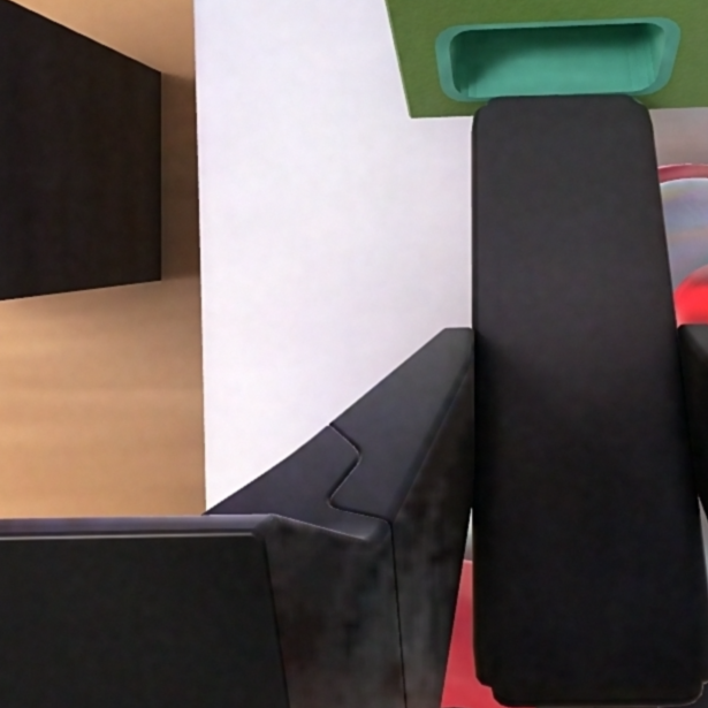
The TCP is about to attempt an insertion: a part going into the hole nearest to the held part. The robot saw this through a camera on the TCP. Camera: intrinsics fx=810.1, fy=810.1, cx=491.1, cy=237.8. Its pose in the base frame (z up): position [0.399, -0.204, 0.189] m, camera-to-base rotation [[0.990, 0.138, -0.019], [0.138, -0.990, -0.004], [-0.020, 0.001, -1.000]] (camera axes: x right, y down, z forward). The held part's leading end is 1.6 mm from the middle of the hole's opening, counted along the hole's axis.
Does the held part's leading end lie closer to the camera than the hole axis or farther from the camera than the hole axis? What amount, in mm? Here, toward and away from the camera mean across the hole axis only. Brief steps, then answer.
Leading end at [558, 109], hole at [556, 62]
Gap along the axis ≈ 1.6 mm
Pushed straight in, it lands at [558, 101]
Its miss has a component of 39.0 px farther from the camera
Scale that way ≈ 4.03 px/mm
Offset = 39.0 / 4.03 = 9.7 mm
Answer: Farther, 9.7 mm
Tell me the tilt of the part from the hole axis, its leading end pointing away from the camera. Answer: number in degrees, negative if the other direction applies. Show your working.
If it were straight, the part would be seen about 54° from end-on
It's seen about 55° from end-on
Its rear end leans 55 - 54 = 1° farther from the camera, so its leading end points closer to the camera
Answer: -1
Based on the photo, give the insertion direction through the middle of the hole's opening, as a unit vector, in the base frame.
[-0.15, 0.87, -0.46]
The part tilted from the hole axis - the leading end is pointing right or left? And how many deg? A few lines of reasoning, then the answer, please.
Leading end at [558, 109]
50 mm back along its center line: [577, 419]
If it were straight, that would be at [581, 417]
The difference has a component of 4.4 px left
At about 7.58 px/mm, that's 4.4 / 7.58 = 0.6 mm
Its rear end leans asin(0.6 / 50) = 1° that way, so its leading end points right
Answer: Right, 1°
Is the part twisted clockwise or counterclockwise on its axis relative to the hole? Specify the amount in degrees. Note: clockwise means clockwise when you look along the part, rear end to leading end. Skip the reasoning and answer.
Clockwise, 1°
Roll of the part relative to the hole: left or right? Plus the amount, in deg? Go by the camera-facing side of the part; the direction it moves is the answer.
Right, 1°
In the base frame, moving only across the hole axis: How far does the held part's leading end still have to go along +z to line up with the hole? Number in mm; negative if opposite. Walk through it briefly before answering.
Move right ≈ 0.1 mm, along [0.97, 0.21, 0.08]
Move farther from the camera ≈ -9.7 mm, along [0.16, -0.44, -0.88]
z: 0.1 × 0.08 + -9.7 × -0.88 = 8.5 mm
Answer: 8.5
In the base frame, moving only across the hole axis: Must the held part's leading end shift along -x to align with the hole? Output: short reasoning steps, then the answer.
Move right ≈ 0.1 mm, along [0.97, 0.21, 0.08]
Move farther from the camera ≈ -9.7 mm, along [0.16, -0.44, -0.88]
x: 0.1 × 0.97 + -9.7 × 0.16 = -1.5 mm
Answer: Yes
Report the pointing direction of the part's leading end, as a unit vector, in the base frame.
[-0.14, 0.88, -0.44]
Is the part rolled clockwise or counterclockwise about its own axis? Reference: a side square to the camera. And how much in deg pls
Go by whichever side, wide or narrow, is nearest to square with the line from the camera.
Clockwise, 5°
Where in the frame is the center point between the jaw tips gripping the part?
[558, 362]
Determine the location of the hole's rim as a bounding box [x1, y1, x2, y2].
[446, 21, 670, 98]
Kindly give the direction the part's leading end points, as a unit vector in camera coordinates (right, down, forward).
[-0.01, -0.90, 0.44]
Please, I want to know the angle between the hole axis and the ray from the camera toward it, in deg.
50°
